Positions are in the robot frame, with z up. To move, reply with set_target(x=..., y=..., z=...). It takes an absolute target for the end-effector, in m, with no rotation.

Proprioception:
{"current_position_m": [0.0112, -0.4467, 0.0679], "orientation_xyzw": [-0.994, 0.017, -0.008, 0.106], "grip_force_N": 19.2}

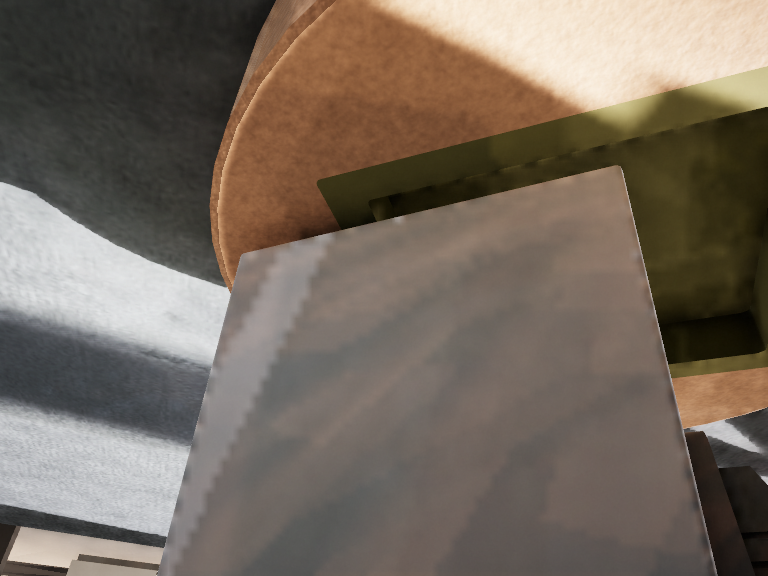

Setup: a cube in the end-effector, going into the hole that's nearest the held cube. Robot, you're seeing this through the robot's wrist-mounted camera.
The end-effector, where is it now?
[0.0112, -0.4467, 0.0679]
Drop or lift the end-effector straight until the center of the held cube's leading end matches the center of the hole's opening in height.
set_target(x=0.0112, y=-0.4467, z=0.0612)
